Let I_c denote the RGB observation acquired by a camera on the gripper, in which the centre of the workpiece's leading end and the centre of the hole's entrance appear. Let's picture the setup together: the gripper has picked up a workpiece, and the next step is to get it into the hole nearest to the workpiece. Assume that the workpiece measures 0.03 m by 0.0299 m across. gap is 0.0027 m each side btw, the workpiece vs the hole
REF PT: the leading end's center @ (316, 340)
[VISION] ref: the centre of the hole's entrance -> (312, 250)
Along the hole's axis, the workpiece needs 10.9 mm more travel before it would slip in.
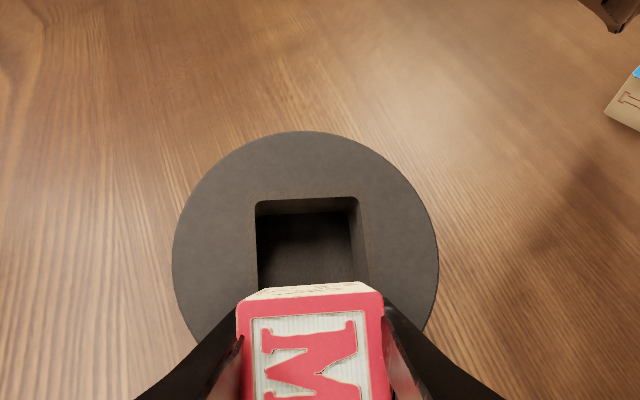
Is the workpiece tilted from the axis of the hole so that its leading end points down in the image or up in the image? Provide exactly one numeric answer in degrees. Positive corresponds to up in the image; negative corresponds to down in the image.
9

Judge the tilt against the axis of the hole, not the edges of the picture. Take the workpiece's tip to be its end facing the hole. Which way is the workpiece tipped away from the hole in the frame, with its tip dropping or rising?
rising

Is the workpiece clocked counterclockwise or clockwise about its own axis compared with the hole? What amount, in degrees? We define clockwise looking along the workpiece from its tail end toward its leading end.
1 degree clockwise

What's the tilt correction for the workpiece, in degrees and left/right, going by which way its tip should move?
9° left

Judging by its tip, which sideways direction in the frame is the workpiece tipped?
Right

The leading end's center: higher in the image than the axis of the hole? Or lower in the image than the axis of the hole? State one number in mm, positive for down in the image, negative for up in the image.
27
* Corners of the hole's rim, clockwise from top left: (254, 200), (358, 196), (372, 302), (259, 312)
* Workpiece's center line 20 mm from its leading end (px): (314, 359)
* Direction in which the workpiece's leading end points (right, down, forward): [0.00, 0.15, 0.99]
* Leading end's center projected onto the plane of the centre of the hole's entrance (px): (311, 339)
